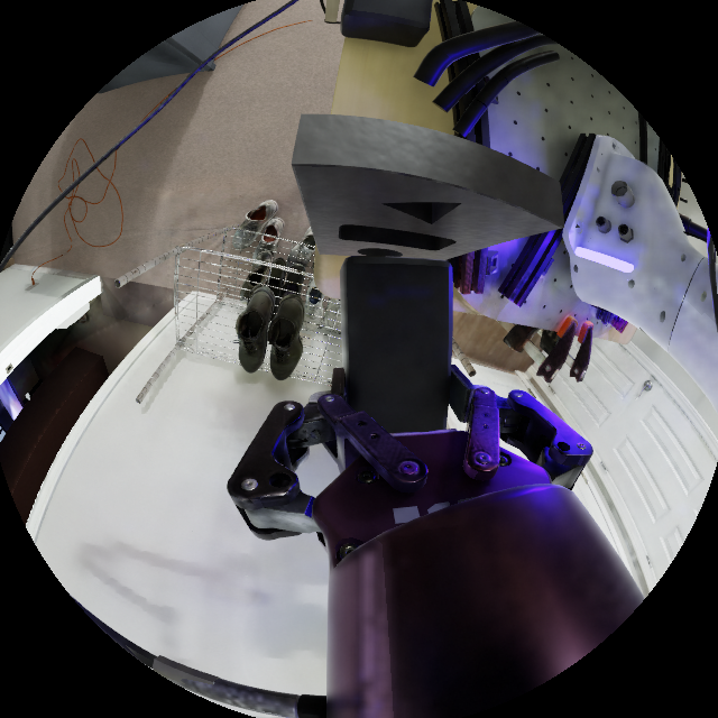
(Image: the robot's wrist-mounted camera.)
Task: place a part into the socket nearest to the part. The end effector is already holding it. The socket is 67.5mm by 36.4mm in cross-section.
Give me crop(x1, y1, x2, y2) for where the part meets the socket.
crop(200, 170, 520, 490)
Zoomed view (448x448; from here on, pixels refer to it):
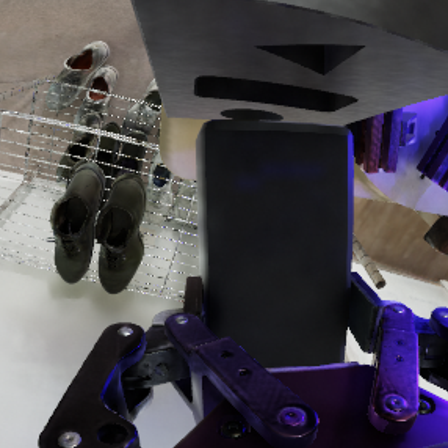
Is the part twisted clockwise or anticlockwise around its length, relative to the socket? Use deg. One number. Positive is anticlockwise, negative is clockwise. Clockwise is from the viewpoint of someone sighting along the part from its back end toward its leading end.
-3
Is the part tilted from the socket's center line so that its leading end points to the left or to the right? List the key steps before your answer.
Leading end at (272, 125)
50 mm back along its center line: (274, 239)
If it were straight, that would be at (263, 238)
The difference has a component of 10.8 px to the right
At about 2.26 px/mm, that's 10.8 / 2.26 = 4.8 mm
Its back end leans asin(4.8 / 50) = 6° that way, so its leading end points to the left
So: left
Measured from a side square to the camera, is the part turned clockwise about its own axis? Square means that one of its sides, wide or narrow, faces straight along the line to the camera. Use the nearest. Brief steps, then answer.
Across its leading end, its midline runs from (200, 124) to (336, 129)
Square to the camera, that would run from (201, 128) to (342, 126)
So it's rolled about 17° clockwise
So: yes
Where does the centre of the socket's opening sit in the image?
(273, 94)
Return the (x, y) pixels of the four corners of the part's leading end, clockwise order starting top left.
(204, 117), (352, 124), (322, 134), (197, 131)
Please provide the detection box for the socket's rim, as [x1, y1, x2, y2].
[193, 74, 363, 113]
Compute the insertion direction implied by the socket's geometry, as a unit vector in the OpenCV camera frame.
[0.07, -0.97, -0.22]
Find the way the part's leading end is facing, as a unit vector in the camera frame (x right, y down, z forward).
[-0.02, -0.98, -0.20]
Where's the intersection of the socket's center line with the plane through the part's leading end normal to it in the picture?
(271, 124)
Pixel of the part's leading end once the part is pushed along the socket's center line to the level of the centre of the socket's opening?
(274, 96)
